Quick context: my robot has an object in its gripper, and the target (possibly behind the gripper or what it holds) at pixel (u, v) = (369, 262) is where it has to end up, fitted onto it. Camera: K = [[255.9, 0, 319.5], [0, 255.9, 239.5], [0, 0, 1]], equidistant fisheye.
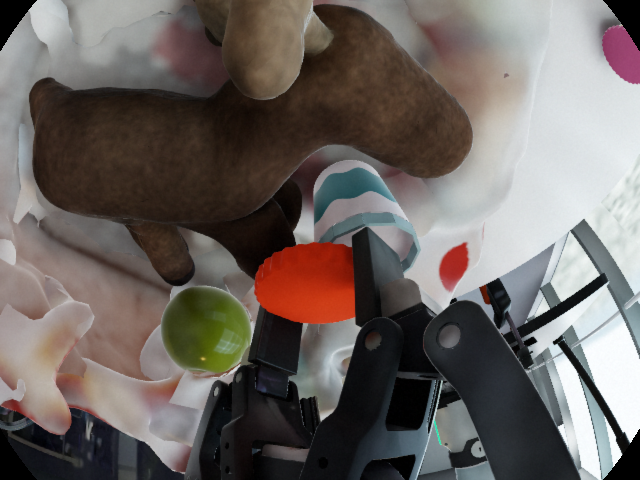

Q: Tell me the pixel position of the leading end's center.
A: (319, 282)
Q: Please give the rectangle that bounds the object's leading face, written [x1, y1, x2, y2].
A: [256, 240, 381, 310]
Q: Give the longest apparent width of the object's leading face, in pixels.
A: 126
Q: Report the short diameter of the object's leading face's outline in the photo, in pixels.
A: 69
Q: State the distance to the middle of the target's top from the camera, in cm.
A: 10.7 cm
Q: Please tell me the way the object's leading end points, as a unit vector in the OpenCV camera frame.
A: [-0.03, -0.74, 0.67]
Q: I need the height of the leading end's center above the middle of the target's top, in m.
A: 0.0044
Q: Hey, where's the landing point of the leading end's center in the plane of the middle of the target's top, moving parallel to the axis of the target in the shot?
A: (318, 273)
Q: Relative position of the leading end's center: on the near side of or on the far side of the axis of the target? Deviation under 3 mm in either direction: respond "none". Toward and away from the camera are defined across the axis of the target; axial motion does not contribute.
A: none
